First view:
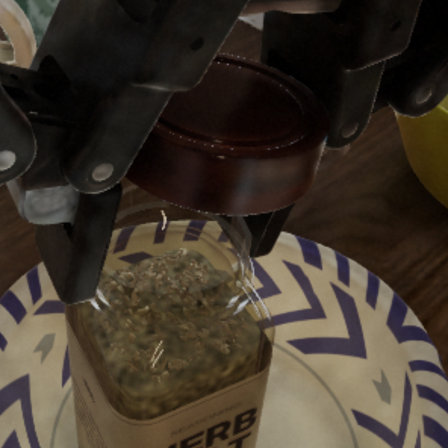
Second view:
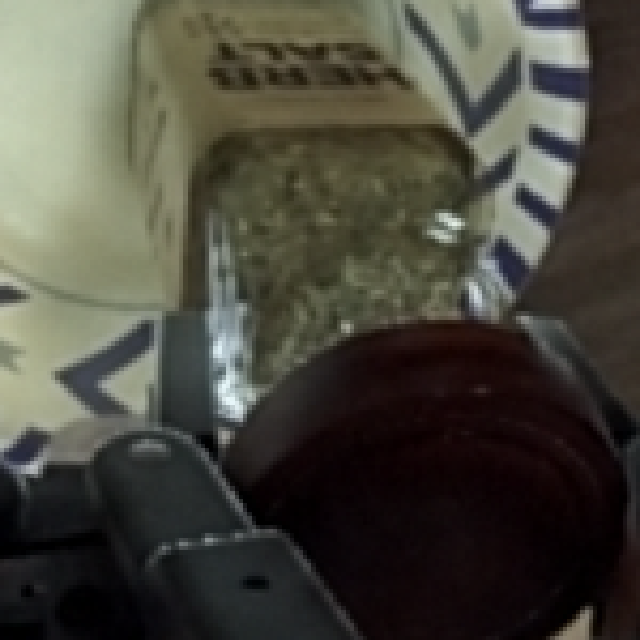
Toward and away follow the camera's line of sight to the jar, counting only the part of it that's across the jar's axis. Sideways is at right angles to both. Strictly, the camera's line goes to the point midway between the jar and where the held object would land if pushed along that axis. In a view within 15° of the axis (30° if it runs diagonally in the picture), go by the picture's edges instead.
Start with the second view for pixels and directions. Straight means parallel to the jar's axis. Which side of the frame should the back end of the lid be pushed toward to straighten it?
Right
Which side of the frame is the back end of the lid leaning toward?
Left
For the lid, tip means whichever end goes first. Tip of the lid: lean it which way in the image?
Left
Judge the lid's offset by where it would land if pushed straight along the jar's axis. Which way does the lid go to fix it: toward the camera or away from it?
Away from the camera, 7.0 mm.
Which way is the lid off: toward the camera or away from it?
Toward the camera, 7.0 mm.
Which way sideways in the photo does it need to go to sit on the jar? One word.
right
